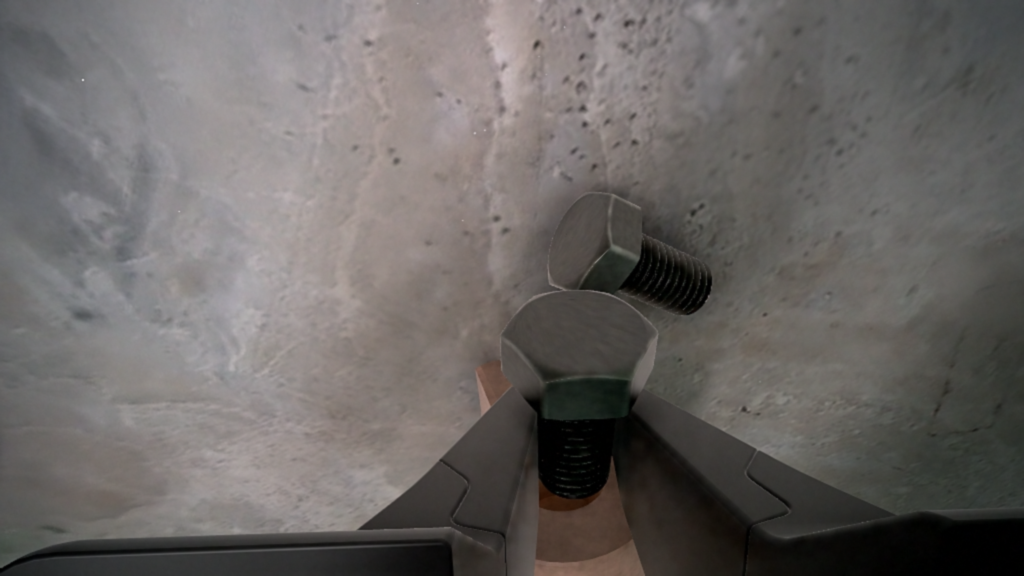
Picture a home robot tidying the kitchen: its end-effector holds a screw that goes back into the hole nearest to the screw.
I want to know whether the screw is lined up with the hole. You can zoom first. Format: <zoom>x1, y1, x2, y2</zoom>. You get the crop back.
<zoom>390, 176, 790, 576</zoom>
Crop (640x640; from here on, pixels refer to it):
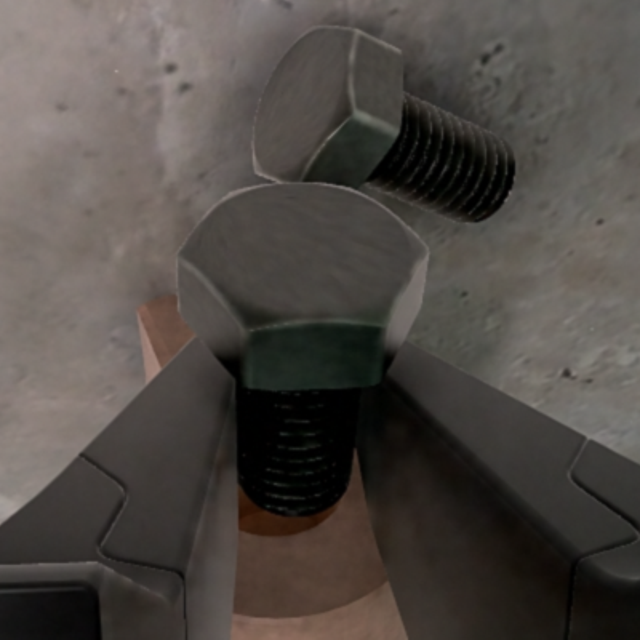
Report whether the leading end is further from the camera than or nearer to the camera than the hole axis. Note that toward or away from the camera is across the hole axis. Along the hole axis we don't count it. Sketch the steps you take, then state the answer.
Leading end at (292, 472), hole at (272, 472)
Gap along the axis ≈ 12.2 mm
Pushed straight in, it lands at (294, 539)
Its miss has a component of 66.4 px nearer to the camera
Scale that way ≈ 6.59 px/mm
Offset = 66.4 / 6.59 = 10.1 mm
=> Nearer
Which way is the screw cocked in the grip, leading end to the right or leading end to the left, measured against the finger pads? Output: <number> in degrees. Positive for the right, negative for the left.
0
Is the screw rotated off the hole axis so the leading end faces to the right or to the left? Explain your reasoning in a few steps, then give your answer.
Leading end at (292, 472)
30 mm back along its center line: (304, 272)
If it were straight, that would be at (287, 270)
The difference has a component of 16.6 px to the right
At about 10.25 px/mm, that's 16.6 / 10.25 = 1.6 mm
Its tail end leans asin(1.6 / 30) = 3° that way, so its leading end points to the left
=> Left
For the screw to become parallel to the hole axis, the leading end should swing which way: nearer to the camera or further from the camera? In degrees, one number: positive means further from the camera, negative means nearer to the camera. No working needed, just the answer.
-1
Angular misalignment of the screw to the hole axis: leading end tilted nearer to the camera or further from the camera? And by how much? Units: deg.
Further, 1°
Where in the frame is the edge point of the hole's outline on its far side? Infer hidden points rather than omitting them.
(271, 416)
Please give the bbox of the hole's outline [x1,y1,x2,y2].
[199, 416, 347, 536]
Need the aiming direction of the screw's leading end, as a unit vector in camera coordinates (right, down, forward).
[0.02, 0.82, 0.57]
